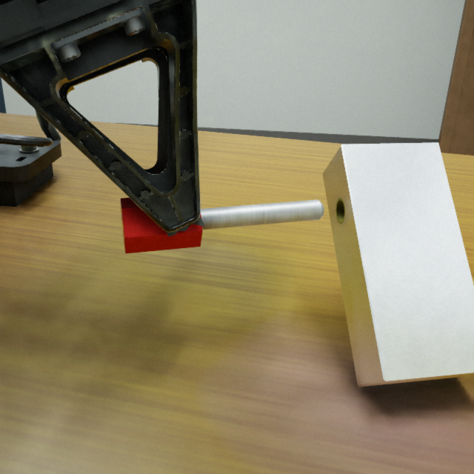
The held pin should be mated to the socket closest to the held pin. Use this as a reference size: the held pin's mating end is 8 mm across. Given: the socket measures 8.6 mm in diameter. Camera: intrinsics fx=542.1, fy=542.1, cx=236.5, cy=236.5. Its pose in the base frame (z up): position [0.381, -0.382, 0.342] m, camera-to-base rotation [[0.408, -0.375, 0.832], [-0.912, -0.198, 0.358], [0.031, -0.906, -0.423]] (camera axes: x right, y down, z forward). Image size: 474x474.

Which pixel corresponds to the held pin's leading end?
(321, 209)

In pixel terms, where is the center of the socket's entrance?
(340, 210)

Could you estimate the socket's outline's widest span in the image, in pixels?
22

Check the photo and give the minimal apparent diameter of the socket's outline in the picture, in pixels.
8

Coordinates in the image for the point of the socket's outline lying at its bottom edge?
(340, 221)

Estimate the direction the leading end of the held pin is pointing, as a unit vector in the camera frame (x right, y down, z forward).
[0.97, -0.09, 0.22]

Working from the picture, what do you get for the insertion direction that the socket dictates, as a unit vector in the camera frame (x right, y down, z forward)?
[0.98, -0.05, 0.17]

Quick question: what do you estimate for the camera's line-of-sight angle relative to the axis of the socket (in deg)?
69

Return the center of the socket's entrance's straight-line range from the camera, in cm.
22.2 cm

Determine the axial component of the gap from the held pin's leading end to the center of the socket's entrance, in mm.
8

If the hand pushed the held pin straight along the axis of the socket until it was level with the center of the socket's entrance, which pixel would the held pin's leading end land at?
(340, 208)

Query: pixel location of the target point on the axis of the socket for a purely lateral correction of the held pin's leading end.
(321, 211)

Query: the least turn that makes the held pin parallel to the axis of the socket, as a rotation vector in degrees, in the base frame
[1, 1, -4]

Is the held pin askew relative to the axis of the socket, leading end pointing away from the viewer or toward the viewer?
away

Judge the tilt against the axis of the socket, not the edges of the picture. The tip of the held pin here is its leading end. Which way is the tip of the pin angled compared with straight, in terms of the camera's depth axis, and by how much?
Away from the camera, 3°

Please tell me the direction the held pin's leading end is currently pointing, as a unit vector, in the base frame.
[0.61, -0.79, 0.02]

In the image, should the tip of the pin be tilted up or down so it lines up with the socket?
down

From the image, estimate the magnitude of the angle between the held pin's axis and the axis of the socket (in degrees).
4
